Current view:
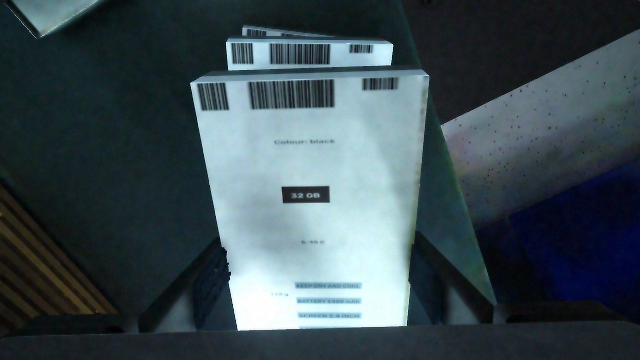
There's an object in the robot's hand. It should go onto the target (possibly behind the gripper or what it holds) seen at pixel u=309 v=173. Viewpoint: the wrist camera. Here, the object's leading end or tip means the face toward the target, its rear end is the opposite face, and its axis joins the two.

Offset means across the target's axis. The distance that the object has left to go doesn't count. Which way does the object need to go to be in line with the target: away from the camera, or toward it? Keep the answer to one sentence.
It needs to go toward the camera.

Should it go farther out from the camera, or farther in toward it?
Farther in toward the camera, 3.4 mm.

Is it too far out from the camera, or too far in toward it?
Too far out from the camera, 3.4 mm.

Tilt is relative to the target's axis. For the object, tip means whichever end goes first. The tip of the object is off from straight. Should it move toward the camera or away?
toward

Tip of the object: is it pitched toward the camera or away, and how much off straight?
Away, 5°

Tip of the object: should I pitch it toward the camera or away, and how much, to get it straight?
Toward, 5°

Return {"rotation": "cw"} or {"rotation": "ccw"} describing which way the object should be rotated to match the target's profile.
{"rotation": "cw"}

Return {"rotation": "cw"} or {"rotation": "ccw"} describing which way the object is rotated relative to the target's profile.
{"rotation": "ccw"}

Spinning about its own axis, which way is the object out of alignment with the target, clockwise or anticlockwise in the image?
It's out anticlockwise.

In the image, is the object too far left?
Yes

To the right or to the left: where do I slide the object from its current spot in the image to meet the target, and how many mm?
To the right, 0.9 mm

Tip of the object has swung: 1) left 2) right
2

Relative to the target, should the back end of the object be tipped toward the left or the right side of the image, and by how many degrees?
Toward the right side, 10 degrees
